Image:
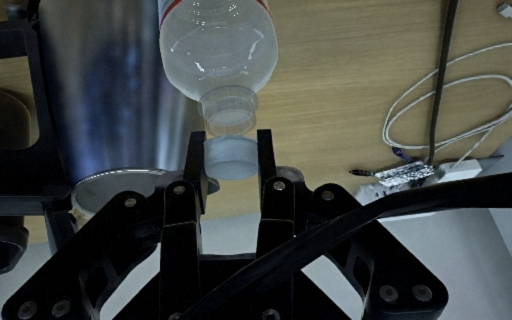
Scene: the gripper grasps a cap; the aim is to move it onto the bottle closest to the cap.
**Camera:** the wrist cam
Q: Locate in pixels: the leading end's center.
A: (231, 147)

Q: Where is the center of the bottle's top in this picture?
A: (231, 124)

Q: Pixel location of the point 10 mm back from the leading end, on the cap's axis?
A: (231, 167)

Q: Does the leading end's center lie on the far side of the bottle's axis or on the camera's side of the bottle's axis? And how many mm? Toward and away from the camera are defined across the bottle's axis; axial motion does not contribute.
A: far side, 2.2 mm

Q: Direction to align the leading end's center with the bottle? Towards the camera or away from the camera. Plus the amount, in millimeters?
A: towards, 2.2 mm

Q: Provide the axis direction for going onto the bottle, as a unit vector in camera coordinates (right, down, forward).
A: [-0.16, -0.87, 0.47]

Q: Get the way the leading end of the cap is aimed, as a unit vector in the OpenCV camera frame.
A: [-0.05, -0.92, 0.38]

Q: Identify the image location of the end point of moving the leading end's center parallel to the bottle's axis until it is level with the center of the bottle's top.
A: (228, 128)

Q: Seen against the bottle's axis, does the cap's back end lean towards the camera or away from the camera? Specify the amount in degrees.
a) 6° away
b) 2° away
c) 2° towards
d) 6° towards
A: a

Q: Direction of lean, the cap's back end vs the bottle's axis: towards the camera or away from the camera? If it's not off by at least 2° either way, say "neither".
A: away

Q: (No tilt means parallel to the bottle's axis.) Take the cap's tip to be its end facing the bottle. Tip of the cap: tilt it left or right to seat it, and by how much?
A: Left by 6°

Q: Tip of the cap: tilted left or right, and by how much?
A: Right by 6°

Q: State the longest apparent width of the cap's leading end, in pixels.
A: 61 px

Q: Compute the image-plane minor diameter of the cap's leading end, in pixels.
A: 25 px

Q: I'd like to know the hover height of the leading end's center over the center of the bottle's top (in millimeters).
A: 11.4 mm

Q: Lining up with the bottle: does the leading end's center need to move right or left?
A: right

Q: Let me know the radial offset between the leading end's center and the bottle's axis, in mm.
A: 2.9 mm
